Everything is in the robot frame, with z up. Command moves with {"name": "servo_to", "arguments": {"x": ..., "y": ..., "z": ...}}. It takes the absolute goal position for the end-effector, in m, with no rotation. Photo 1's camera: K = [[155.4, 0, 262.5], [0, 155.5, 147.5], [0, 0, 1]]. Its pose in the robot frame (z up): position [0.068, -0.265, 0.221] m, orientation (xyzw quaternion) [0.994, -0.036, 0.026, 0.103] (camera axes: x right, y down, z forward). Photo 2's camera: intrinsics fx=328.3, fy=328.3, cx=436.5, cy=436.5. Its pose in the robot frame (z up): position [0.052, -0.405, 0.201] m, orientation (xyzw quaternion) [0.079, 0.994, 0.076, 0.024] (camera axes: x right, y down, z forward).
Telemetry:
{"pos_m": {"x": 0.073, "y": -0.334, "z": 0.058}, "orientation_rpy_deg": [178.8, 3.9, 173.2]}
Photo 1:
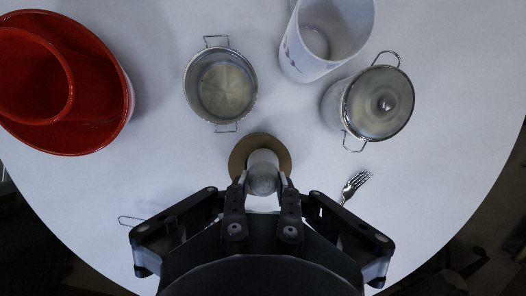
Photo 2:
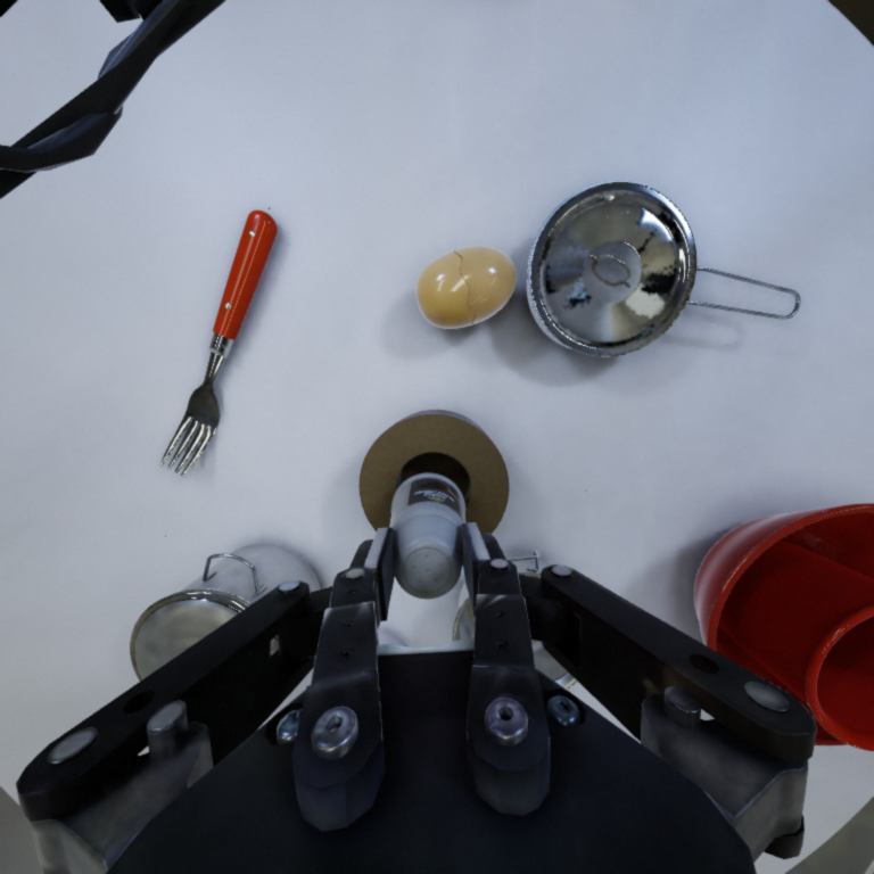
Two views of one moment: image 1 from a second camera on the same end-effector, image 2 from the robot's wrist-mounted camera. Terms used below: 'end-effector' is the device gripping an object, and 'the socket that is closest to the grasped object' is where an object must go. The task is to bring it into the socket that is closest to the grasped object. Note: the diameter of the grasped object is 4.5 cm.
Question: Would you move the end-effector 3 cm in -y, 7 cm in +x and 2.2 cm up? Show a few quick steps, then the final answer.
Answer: Now at {"x": 0.073, "y": -0.334, "z": 0.058}
Move by {"x": 0.070, "y": -0.030, "z": 0.022}
x: 0.073 + 0.070 = 0.143
y: -0.334 - 0.030 = -0.364
z: 0.058 + 0.022 = 0.080
Answer: {"name": "servo_to", "arguments": {"x": 0.143, "y": -0.364, "z": 0.080}}
